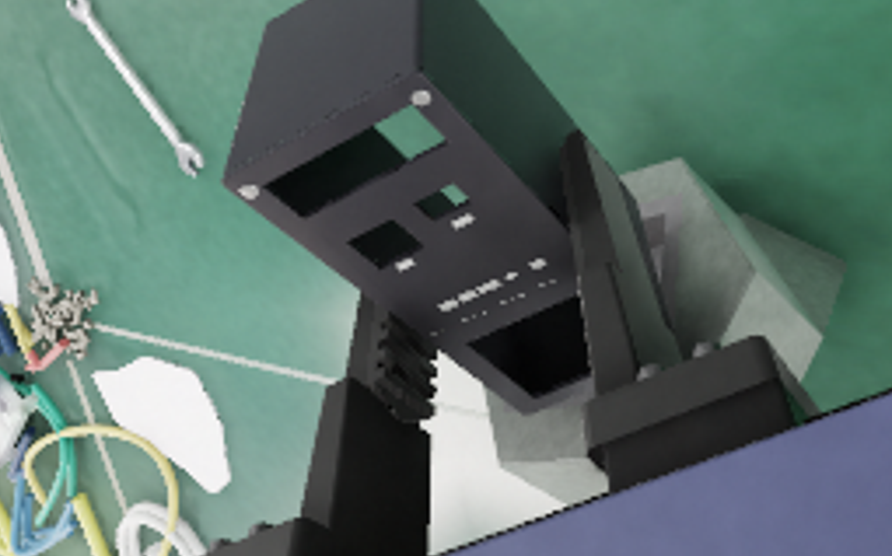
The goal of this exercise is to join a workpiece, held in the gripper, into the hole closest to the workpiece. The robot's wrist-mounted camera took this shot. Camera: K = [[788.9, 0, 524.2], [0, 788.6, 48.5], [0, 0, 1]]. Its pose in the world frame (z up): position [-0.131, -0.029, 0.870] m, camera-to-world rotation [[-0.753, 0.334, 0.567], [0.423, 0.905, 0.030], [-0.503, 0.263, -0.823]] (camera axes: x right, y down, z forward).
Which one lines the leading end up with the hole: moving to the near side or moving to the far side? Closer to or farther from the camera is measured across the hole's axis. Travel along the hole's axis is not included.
Far side

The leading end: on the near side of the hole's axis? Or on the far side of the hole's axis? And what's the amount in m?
0.018 m to the near side

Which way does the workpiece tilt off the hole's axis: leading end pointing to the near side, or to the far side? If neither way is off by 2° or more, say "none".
Far side
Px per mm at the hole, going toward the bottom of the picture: 3.7
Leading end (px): [585, 303]

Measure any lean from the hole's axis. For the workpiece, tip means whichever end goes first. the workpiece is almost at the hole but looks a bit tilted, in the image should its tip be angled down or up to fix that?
its tip should be angled up.

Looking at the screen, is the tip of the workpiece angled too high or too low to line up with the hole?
Too low

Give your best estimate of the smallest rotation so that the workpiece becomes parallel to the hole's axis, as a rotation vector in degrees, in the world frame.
[1, 5, 7]
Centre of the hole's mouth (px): [594, 300]
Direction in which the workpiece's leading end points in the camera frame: [0.51, 0.65, 0.56]

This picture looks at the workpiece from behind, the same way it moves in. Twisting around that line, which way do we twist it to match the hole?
Clockwise.

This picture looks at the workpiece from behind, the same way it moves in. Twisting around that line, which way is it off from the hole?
Counterclockwise.
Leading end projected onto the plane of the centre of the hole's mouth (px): [630, 338]
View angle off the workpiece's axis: 40°

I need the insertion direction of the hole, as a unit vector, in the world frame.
[0.00, 0.84, -0.54]
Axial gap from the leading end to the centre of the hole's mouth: 0.019 m

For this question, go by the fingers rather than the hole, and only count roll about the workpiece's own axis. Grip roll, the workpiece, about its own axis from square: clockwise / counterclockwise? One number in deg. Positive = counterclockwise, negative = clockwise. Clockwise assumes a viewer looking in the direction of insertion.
0
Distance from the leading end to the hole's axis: 0.018 m
